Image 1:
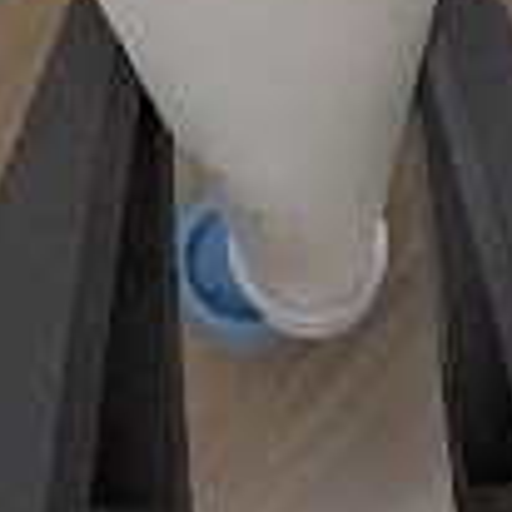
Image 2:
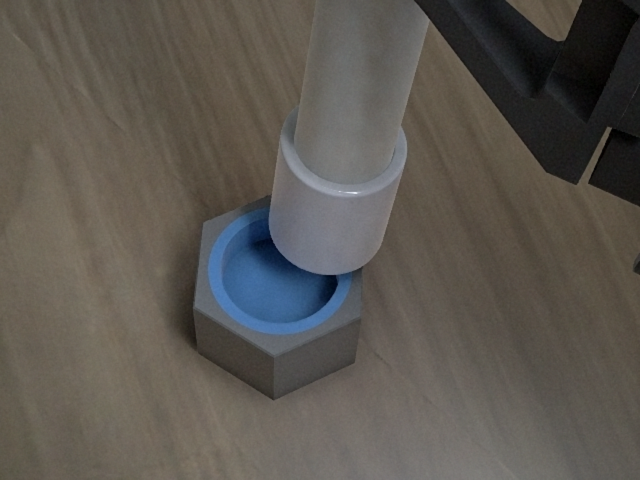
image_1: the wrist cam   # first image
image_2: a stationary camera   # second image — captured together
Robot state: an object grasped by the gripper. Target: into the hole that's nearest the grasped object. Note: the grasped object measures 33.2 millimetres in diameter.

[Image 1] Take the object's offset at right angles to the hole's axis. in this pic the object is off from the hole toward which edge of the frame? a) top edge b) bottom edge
b

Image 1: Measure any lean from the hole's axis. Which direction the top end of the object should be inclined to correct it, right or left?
It should be inclined to the left.

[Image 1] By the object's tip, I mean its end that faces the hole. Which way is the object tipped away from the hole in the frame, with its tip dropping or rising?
rising

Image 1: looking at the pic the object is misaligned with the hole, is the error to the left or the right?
to the right

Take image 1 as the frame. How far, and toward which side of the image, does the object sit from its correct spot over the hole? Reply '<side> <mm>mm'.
right 16.8mm

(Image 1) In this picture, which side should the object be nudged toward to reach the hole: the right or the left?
It should be nudged toward the left.
